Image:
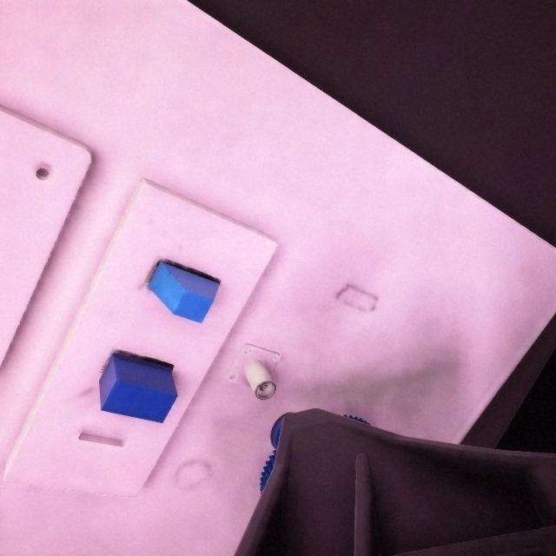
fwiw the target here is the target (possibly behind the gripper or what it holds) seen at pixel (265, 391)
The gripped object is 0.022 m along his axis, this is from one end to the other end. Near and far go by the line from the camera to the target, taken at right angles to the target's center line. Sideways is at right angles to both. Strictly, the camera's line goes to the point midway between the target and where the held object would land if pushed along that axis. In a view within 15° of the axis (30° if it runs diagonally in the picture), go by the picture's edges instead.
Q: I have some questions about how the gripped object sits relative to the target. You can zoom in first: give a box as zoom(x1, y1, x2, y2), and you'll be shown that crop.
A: zoom(220, 370, 330, 480)
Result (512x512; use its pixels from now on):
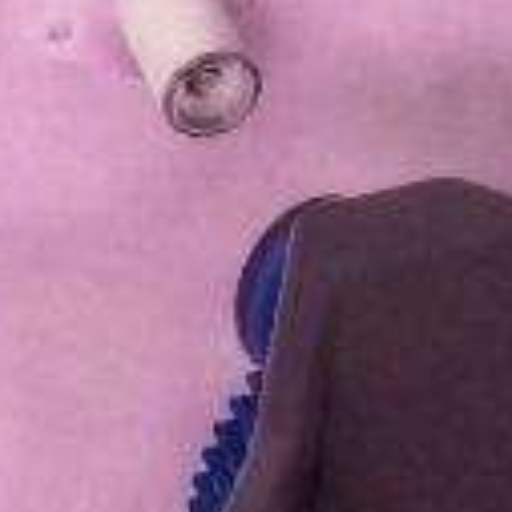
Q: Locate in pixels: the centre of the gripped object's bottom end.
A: (309, 284)
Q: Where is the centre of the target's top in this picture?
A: (213, 98)
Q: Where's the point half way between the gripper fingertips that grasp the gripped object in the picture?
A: (411, 273)
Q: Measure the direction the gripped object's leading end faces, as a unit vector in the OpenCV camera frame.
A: [-0.57, -0.12, 0.81]
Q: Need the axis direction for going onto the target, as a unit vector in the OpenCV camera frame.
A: [-0.34, -0.42, 0.84]
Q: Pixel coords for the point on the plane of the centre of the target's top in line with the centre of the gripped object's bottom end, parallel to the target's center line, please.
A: (213, 101)
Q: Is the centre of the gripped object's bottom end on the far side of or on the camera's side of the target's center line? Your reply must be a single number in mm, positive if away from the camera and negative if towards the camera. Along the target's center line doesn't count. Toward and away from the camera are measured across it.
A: 0.4
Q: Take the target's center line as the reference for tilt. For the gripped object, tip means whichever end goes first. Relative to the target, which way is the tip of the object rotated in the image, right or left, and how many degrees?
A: Left, 20 degrees
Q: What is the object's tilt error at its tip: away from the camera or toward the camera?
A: The tip is off by 9° away from the camera.
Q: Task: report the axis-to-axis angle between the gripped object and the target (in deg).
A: 22°
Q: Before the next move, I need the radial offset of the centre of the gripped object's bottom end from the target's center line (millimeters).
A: 0.4 mm
